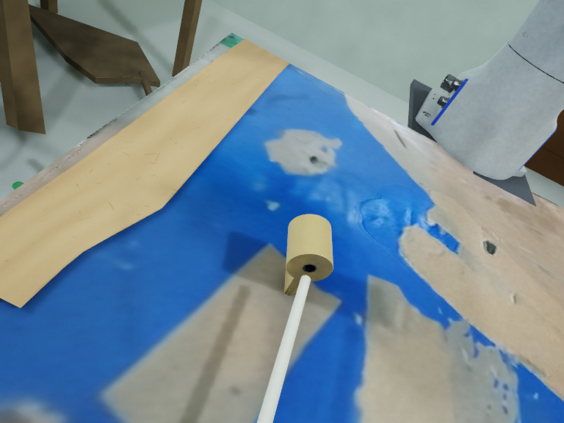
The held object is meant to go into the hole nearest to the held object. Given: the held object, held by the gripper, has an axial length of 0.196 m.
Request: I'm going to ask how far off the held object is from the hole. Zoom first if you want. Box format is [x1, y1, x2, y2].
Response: [270, 240, 370, 340]
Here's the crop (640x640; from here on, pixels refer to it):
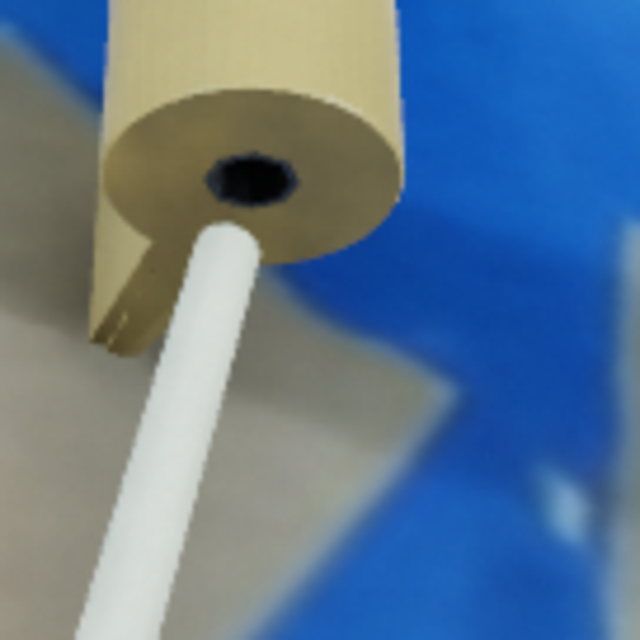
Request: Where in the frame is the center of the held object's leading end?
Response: (230, 238)
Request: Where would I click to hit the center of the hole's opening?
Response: (251, 181)
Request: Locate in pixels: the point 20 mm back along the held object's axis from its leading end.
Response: (185, 397)
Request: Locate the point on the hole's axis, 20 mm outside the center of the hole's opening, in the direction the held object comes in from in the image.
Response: (251, 348)
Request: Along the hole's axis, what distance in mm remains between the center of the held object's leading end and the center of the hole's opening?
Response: 7 mm
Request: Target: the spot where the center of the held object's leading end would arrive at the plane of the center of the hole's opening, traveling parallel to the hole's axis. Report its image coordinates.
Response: (231, 180)
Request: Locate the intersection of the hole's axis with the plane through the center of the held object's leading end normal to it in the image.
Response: (251, 239)
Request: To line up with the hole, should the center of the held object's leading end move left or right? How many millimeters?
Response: 2 mm right
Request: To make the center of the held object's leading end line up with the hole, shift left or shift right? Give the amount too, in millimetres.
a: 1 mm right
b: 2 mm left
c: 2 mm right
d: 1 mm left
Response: c
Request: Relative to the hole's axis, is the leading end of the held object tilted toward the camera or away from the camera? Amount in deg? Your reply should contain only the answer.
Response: 5° away
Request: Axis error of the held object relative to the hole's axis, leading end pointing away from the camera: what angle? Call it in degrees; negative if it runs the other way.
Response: 5
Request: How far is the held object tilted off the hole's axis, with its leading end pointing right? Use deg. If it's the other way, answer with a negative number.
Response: 12
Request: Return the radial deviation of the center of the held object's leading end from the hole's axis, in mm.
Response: 2
